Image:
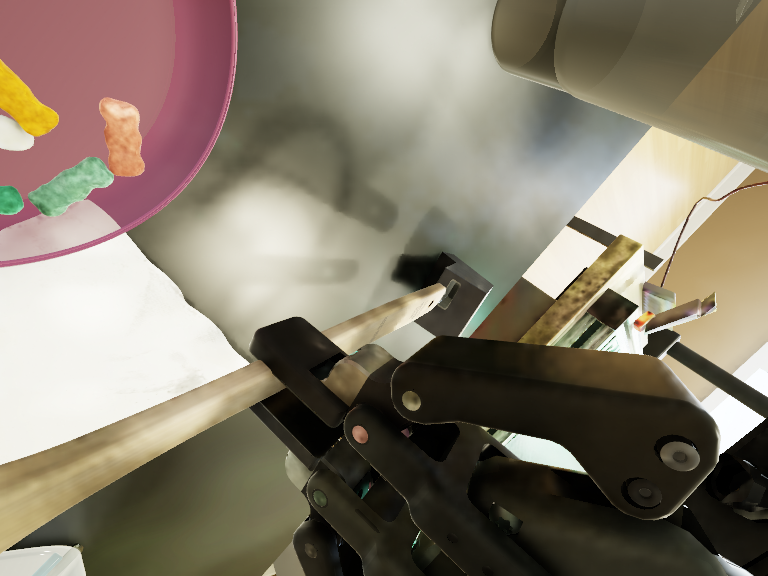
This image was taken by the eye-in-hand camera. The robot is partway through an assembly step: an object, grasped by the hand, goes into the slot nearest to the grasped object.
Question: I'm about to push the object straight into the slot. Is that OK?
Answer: No. Tilt the object's tail end 4° right, pivoting on its leading end. Twist it 3° counterclockwise, as seen from its tail end. Move the object 0.0027 m right and 0.0036 m toward the bottom of the picture. Then slide it straight in.
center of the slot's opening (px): [448, 294]
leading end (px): [437, 295]
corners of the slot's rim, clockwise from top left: [451, 279], [460, 285], [445, 309], [437, 303]
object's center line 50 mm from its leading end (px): [408, 310]
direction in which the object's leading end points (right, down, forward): [0.47, -0.16, 0.87]
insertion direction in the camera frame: [0.41, -0.17, 0.89]
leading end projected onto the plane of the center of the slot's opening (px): [445, 289]
